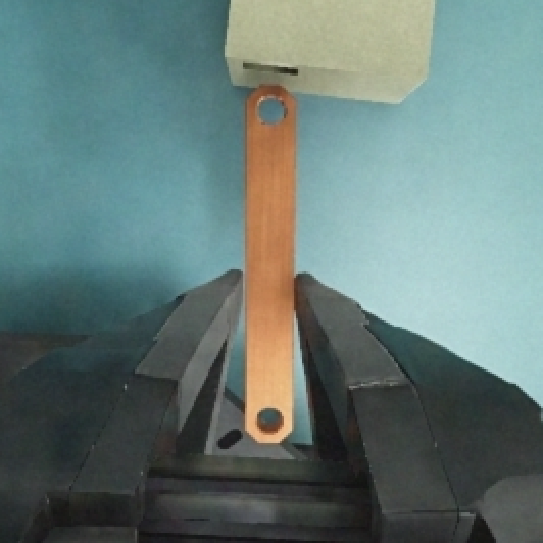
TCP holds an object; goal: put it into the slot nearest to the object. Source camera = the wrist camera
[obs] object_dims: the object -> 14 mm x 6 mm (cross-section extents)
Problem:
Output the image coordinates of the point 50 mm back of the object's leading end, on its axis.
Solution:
[270, 261]
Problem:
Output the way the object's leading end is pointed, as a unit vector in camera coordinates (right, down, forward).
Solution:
[0.01, -0.99, -0.12]
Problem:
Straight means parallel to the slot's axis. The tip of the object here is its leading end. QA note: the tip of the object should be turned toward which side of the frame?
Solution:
Right
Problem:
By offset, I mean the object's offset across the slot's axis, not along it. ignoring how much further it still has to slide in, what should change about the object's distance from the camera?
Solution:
make it closer
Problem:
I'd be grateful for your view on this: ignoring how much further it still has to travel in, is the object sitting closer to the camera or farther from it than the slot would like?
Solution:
farther
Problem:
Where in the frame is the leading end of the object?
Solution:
[271, 85]
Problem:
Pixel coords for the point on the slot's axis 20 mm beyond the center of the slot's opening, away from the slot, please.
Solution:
[262, 144]
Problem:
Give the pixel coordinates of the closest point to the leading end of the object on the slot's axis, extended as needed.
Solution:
[269, 78]
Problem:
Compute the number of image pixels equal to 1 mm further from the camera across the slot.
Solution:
1.0
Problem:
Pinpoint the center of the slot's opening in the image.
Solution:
[270, 68]
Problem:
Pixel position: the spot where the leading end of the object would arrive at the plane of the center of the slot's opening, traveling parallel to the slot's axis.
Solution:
[272, 77]
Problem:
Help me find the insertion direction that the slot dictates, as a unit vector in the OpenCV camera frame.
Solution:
[0.11, -0.99, 0.03]
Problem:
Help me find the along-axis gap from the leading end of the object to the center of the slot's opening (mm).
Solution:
2 mm
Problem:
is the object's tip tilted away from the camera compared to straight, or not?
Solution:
no
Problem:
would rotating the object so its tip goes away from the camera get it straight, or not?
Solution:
yes
